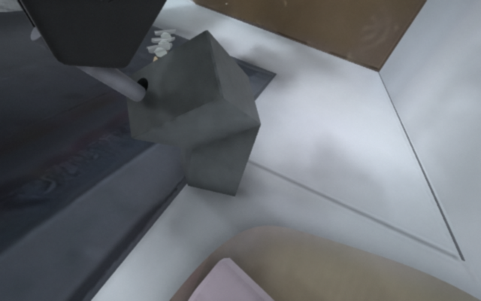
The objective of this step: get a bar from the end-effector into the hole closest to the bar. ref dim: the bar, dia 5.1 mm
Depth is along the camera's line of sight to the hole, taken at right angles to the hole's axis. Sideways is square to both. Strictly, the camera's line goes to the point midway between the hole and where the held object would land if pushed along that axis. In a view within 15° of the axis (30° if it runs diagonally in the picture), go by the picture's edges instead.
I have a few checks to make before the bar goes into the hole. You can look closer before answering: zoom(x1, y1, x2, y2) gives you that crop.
zoom(60, 40, 160, 140)
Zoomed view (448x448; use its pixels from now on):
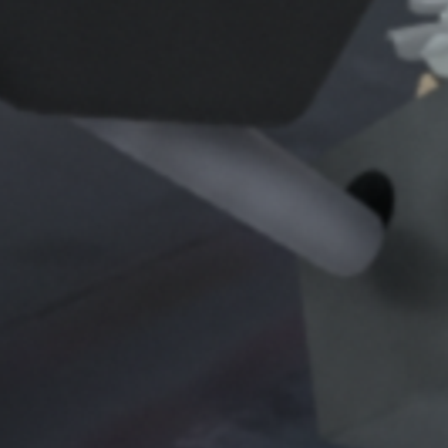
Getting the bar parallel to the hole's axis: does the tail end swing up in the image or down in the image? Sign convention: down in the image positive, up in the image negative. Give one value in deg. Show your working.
Leading end at x=356, y=244
10 mm back along its center line: x=229, y=163
If it were straight, that would be at x=219, y=188
The difference has a component of 26.1 px up in the image
At about 16.35 px/mm, that's 26.1 / 16.35 = 1.6 mm
Its tail end leans asin(1.6 / 10) = 9° that way, so its leading end points down in the image
Answer: 9
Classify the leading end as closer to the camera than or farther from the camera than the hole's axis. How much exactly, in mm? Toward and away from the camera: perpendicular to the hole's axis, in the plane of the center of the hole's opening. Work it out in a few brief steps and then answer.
Leading end at x=356, y=244, hole at x=365, y=207
Gap along the axis ≈ 2.1 mm
Pushed straight in, it lands at x=380, y=254
Its miss has a component of 31.4 px closer to the camera
Scale that way ≈ 9.42 px/mm
Offset = 31.4 / 9.42 = 3.3 mm
Answer: closer, 3.3 mm
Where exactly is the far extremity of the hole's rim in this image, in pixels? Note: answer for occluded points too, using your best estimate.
x=341, y=197
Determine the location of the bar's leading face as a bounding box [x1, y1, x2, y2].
[328, 212, 385, 277]
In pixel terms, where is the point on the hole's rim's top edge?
x=380, y=170
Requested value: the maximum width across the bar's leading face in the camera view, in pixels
73 px
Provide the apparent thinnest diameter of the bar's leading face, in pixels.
48 px
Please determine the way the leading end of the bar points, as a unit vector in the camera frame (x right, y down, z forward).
[0.35, 0.26, 0.90]
